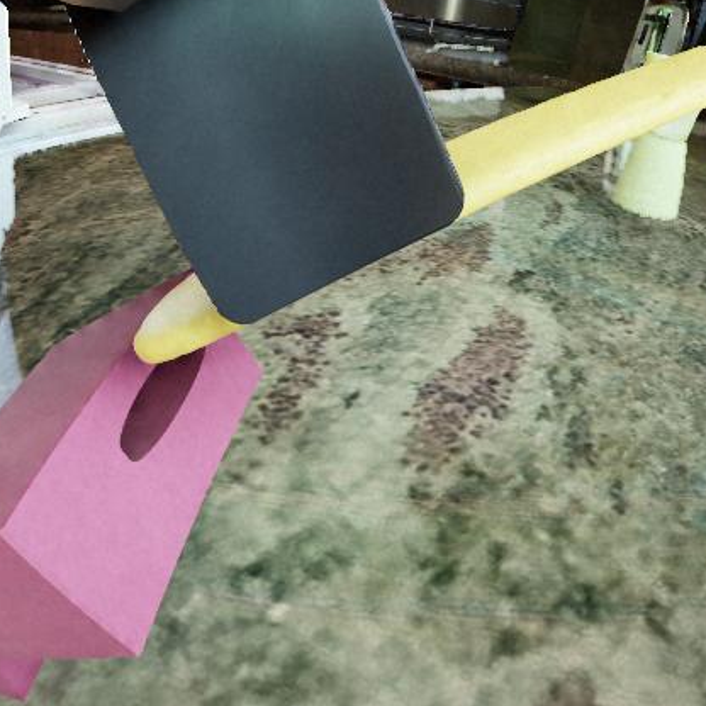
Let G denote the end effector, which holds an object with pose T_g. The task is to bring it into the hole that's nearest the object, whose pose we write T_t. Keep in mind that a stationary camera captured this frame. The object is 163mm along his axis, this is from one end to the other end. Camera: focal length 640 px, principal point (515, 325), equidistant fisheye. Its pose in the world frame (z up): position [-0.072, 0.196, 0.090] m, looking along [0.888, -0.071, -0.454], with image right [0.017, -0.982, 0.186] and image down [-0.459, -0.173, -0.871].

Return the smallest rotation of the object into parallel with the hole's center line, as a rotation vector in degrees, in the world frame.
[1, -4, -6]

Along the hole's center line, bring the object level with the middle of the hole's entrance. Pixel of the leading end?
(130, 340)

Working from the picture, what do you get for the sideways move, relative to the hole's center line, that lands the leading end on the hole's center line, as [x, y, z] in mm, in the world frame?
[0.5, -4.1, -6.3]

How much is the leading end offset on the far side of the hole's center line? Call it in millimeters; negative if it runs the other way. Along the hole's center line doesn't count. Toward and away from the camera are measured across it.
-2.5

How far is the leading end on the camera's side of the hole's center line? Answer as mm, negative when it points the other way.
2.5

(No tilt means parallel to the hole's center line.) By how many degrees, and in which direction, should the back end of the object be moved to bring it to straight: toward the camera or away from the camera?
7°, toward the camera

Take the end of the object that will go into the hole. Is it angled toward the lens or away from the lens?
Toward the lens

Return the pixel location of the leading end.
(144, 333)

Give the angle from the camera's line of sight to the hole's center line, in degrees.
48

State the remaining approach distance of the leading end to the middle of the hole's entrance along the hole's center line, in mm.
2.6 mm

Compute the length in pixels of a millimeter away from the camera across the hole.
5.3

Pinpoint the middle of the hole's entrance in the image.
(166, 389)
